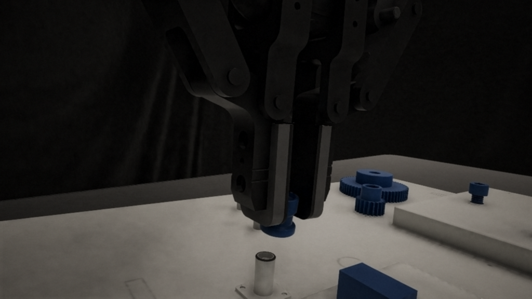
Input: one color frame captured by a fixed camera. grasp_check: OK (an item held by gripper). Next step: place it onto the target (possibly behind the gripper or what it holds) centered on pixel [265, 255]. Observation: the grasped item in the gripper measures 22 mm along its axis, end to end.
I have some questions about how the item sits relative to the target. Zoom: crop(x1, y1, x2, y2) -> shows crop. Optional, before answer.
crop(210, 190, 310, 290)
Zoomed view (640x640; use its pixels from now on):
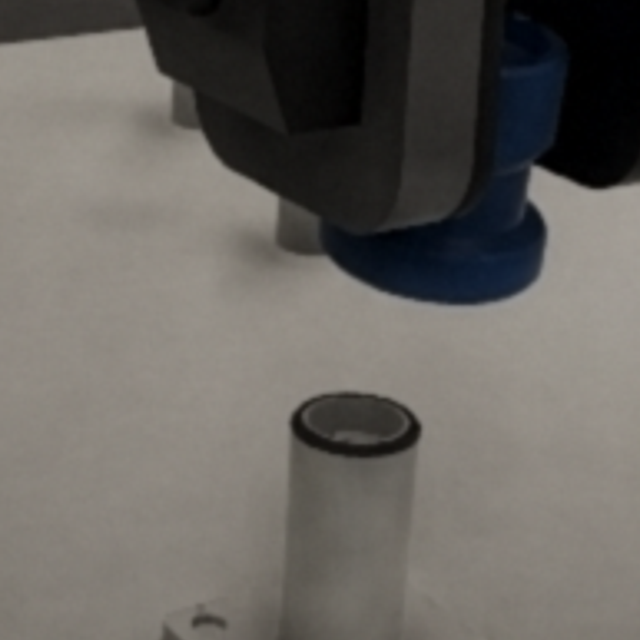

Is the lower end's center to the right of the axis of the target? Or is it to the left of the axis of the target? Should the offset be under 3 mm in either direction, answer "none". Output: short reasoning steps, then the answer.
Lower end at (429, 255), target at (355, 418)
Gap along the axis ≈ 11.3 mm
Pushed straight on, it lands at (416, 425)
Its miss has a component of 61.3 px to the right
Scale that way ≈ 15.67 px/mm
Offset = 61.3 / 15.67 = 3.9 mm
Answer: Right

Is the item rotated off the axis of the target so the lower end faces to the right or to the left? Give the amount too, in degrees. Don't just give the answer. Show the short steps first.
Lower end at (429, 255)
10 mm back along its center line: (451, 106)
If it were straight, that would be at (440, 101)
The difference has a component of 11.7 px to the right
At about 16.06 px/mm, that's 11.7 / 16.06 = 0.7 mm
Its top leans asin(0.7 / 10) = 4° that way, so its lower end points to the left
Answer: 4° left

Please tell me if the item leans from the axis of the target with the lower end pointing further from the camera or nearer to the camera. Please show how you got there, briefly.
Lower end at (429, 255)
10 mm back along its center line: (451, 106)
If it were straight, that would be at (440, 101)
The difference has a component of 3.1 px nearer to the camera
At about 4.68 px/mm, that's 3.1 / 4.68 = 0.7 mm
Its top leans asin(0.7 / 10) = 4° that way, so its lower end points further from the camera
Answer: Further

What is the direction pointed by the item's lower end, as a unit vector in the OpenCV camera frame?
[-0.13, 0.97, 0.20]

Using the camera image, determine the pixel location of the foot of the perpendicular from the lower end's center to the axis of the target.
(367, 249)
